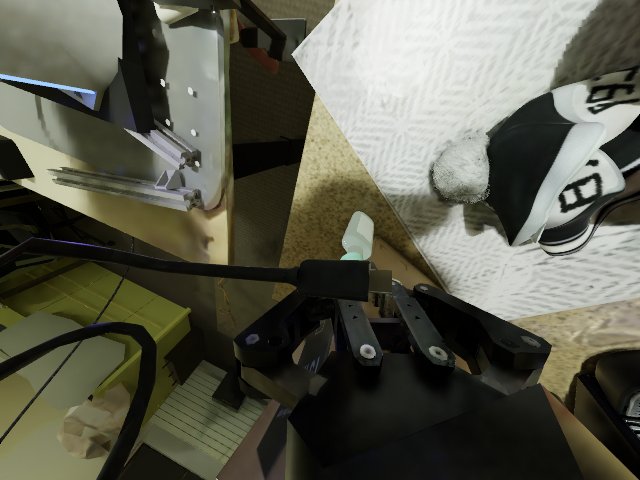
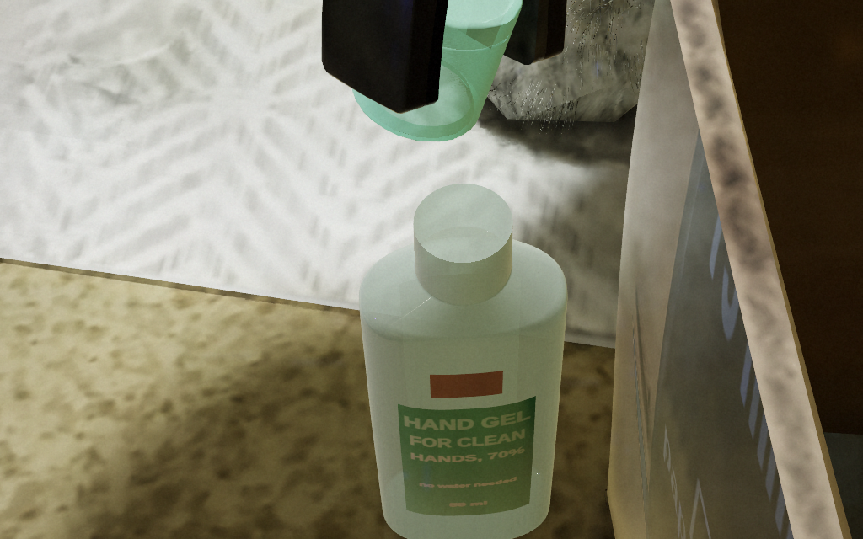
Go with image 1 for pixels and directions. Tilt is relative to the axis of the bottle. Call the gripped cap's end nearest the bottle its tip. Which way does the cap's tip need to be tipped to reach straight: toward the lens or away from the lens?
Away from the lens, by 3°.
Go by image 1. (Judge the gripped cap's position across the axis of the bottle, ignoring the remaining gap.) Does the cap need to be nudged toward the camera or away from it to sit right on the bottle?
Away from it
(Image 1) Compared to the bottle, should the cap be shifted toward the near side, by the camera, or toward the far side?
Toward the far side, 11.9 mm.
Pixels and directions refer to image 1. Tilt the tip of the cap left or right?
Right
